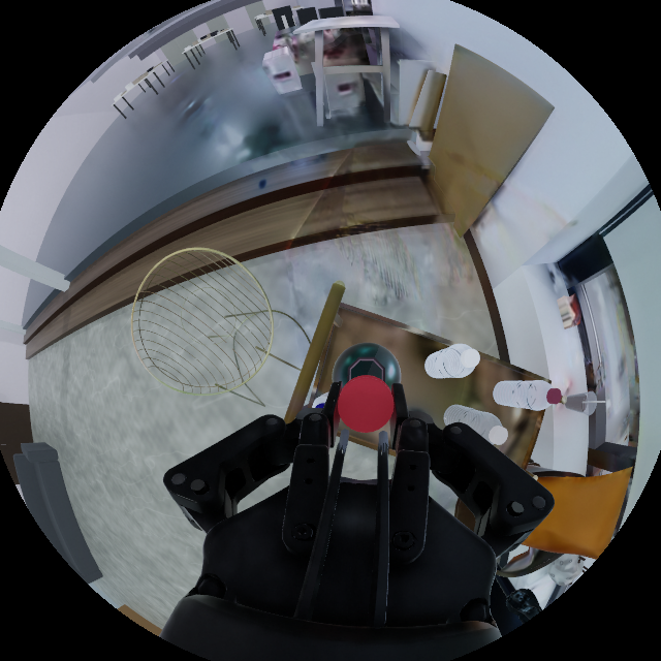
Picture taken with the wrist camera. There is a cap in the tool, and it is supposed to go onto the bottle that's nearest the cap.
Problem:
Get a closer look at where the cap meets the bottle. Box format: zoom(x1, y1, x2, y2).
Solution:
zoom(300, 300, 460, 460)
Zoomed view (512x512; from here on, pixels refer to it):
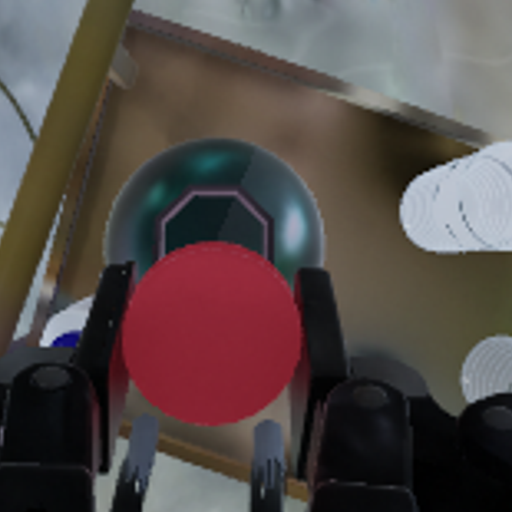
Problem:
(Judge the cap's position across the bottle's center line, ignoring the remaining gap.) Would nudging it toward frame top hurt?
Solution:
No
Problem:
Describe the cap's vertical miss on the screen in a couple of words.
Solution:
Too far down
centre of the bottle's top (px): (214, 244)
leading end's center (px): (212, 327)
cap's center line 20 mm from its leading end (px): (211, 339)
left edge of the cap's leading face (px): (125, 327)
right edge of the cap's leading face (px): (298, 325)
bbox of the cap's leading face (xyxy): [125, 241, 298, 412]
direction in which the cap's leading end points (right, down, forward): [0.15, 0.20, 0.97]
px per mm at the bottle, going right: 5.0
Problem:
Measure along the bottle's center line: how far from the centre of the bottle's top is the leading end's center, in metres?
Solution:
Unclear from nearly end-on: probably 0.0000 to 0.0170 m. A side view would help.
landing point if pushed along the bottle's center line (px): (212, 323)
